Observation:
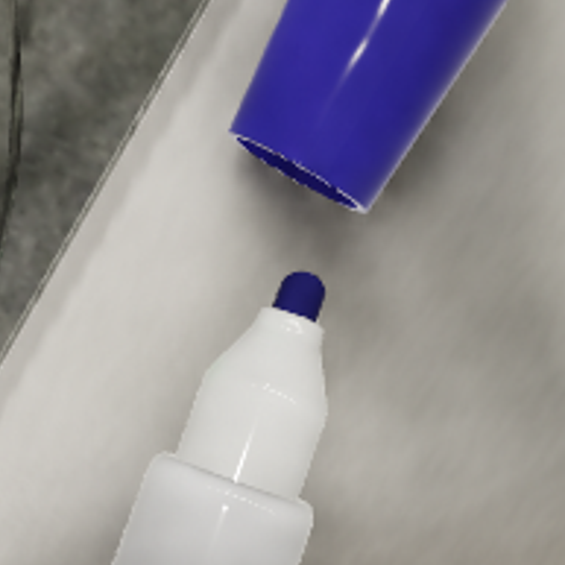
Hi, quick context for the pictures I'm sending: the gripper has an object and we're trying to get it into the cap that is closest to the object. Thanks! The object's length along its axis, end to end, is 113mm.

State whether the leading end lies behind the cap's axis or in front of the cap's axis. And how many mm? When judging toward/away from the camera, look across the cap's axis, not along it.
Can't tell exactly from this view: somewhere between 1.0 mm in front and 11.0 mm behind. I'd look again from closer, or from another side.
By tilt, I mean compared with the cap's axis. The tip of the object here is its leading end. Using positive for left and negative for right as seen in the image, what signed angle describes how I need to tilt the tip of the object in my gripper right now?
-9°
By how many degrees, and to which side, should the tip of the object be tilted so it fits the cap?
9° to the right
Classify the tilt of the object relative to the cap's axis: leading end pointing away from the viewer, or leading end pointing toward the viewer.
Away
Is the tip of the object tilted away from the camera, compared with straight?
Yes
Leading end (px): (308, 274)
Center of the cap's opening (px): (297, 173)
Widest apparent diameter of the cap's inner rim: 139 px
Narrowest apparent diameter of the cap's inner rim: 13 px
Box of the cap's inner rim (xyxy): [236, 137, 357, 208]
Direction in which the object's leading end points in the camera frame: [0.34, -0.94, 0.07]
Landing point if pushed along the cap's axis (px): (348, 205)
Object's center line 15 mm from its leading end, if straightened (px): (236, 401)
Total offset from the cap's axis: 6.2 mm
